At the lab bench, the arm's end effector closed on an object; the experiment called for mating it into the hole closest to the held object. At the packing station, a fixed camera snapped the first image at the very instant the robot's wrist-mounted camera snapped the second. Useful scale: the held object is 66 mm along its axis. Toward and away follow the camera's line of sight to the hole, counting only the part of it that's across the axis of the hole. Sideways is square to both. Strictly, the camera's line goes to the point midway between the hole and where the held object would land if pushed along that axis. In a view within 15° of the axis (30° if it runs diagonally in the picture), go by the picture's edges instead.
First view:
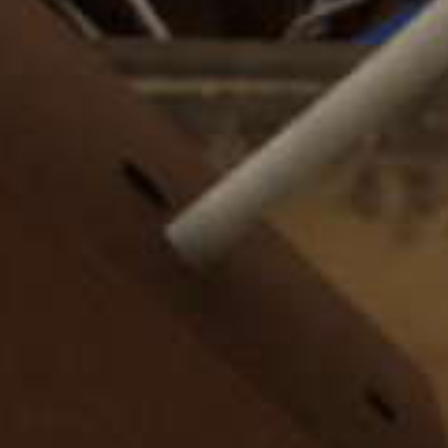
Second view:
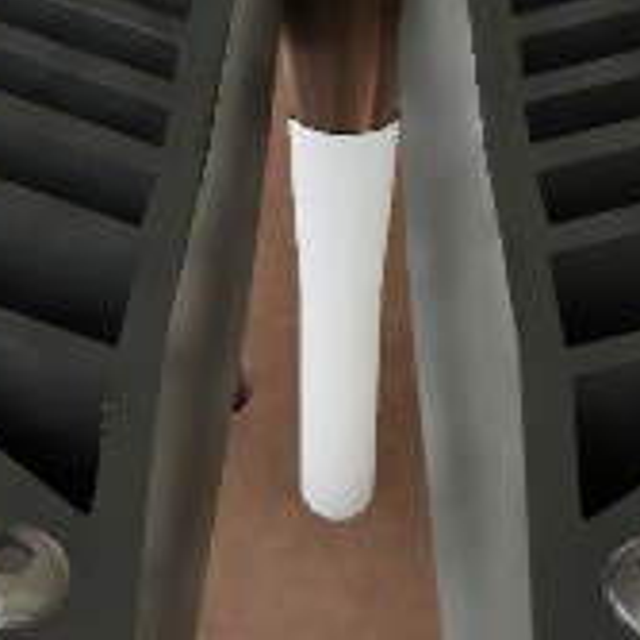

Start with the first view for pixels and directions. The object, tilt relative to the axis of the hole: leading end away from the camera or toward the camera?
Toward
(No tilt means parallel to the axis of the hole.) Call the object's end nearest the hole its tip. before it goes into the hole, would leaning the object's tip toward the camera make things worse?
yes
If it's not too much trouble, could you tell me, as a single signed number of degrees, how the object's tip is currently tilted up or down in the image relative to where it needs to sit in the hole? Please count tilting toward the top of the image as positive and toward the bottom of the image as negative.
+3°
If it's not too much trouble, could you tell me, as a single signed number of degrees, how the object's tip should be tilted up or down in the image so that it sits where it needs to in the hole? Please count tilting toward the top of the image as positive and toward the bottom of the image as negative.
-3°
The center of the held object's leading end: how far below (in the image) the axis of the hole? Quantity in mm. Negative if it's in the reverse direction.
6
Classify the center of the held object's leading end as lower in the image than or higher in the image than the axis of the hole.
Lower
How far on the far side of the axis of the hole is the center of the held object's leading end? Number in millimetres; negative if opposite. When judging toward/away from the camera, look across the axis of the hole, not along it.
-10
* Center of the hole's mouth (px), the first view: (145, 186)
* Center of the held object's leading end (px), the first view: (181, 249)
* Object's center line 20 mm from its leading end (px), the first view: (353, 107)
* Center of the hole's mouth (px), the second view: (208, 380)
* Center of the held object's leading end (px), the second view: (337, 488)
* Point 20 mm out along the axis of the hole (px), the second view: (190, 244)
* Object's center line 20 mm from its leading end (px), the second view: (339, 317)
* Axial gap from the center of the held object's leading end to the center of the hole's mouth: 1 mm
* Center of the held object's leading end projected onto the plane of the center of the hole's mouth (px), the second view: (337, 494)
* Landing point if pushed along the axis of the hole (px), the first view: (173, 257)
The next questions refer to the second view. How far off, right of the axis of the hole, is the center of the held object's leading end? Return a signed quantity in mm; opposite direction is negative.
8
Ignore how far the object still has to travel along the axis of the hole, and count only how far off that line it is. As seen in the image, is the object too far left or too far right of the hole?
Too far right
